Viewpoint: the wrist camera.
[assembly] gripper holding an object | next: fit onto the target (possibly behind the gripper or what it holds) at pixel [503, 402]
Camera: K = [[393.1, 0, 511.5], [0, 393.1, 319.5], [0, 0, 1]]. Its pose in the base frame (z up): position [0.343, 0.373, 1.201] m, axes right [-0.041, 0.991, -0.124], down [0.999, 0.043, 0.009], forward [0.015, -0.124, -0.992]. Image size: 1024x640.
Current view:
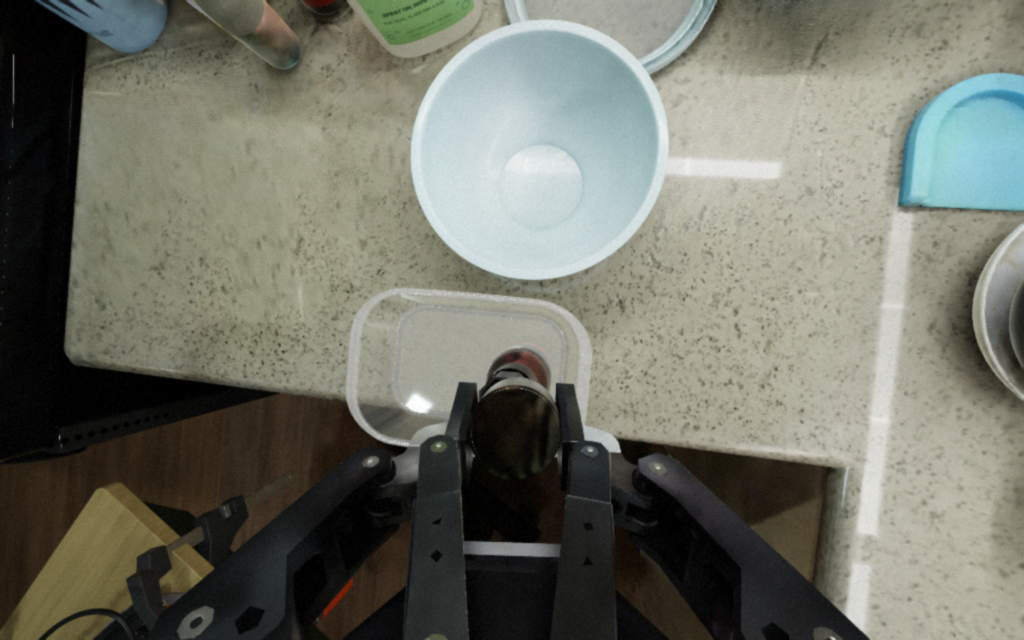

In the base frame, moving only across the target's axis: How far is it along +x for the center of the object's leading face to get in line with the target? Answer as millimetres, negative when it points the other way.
3.4
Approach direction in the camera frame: [0.12, -0.01, 0.99]
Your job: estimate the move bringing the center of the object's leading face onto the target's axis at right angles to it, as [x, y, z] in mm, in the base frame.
[3.4, -11.7, 0.0]
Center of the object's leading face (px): (517, 418)
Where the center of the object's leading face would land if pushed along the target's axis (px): (526, 397)
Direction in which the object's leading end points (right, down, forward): [0.04, 0.03, 1.00]
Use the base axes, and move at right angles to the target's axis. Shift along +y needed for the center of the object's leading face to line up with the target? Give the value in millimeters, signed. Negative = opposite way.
-11.7
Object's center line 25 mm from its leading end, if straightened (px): (509, 436)
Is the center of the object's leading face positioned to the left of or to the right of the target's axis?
Right
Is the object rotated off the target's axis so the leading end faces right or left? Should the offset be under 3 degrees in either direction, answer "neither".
Left
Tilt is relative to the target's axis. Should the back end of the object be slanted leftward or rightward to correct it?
It should be slanted leftward.
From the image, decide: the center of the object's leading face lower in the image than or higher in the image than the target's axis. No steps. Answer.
Higher
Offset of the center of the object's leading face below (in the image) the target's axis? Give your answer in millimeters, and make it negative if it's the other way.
-2.9
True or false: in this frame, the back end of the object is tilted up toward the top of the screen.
True
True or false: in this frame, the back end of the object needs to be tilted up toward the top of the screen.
False
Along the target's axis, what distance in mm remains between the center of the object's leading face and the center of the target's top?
Unclear when looking along the axis: about 29 to 51 mm. A look from the side would settle it.
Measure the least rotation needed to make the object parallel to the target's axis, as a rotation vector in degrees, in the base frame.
[5, 3, 0]
